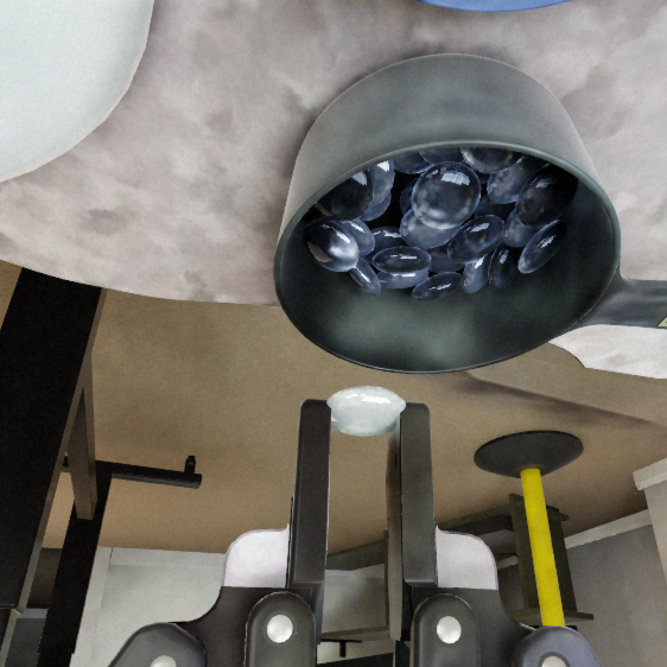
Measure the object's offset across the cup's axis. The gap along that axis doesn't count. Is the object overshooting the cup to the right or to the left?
left
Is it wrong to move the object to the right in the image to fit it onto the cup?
No
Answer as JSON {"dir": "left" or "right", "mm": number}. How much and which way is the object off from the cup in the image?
{"dir": "left", "mm": 19.2}
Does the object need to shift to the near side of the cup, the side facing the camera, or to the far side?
far
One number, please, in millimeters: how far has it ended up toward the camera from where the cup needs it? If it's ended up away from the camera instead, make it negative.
+12.5 mm
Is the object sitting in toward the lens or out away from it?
in
